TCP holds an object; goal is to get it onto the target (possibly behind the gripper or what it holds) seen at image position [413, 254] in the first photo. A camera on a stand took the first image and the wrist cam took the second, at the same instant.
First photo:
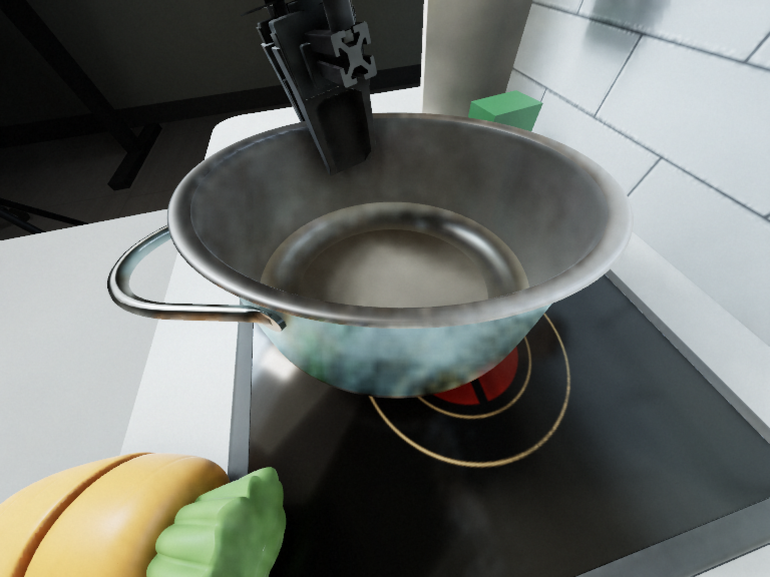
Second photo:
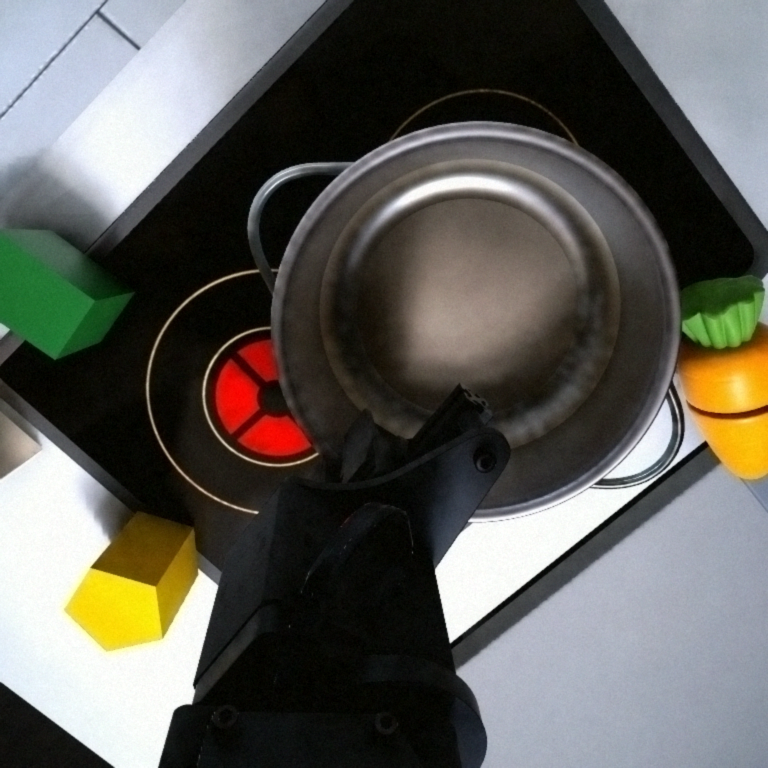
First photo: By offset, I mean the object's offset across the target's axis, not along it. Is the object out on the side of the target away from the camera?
No
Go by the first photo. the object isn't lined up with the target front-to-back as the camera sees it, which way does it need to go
back, away from the camera
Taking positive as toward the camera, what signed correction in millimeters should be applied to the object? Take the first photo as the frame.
-31 mm
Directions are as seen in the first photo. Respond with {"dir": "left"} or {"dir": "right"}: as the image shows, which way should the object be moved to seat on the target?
{"dir": "right"}
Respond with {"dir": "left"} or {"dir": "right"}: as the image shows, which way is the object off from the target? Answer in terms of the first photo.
{"dir": "left"}
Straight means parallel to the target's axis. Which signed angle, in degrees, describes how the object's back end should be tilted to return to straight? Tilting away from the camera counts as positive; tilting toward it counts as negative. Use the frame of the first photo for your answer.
-9°
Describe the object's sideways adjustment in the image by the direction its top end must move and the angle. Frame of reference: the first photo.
Left, 2°
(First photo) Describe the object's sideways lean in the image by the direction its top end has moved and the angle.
Right, 2°
